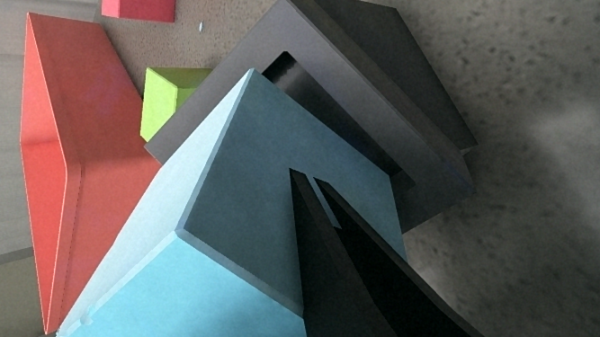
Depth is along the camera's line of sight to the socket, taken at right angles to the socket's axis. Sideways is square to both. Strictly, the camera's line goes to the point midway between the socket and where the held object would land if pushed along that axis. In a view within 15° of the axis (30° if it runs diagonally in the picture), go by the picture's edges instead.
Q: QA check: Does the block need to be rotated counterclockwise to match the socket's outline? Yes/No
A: No

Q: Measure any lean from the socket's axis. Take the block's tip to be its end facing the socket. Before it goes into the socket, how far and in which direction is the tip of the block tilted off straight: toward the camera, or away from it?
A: 4.4° toward the camera

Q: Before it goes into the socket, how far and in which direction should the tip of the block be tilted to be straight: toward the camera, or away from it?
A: 4.4° away from the camera

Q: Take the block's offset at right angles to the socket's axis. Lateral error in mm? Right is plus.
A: -5.2 mm

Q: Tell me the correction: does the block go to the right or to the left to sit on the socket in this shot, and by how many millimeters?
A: To the right, 5.2 millimeters

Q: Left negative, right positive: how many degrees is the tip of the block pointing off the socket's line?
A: -11.0°
